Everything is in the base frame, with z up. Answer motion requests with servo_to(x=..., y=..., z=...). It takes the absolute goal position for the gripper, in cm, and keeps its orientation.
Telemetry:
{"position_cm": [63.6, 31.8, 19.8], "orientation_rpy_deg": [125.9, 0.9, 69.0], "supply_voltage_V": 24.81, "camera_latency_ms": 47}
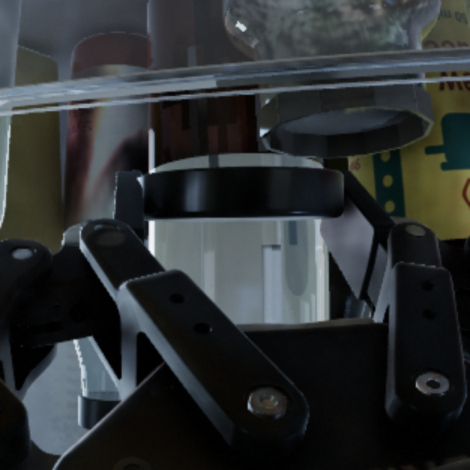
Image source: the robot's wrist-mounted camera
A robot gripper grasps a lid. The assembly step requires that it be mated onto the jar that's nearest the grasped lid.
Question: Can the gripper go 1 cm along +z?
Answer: servo_to(x=63.6, y=31.8, z=20.8)
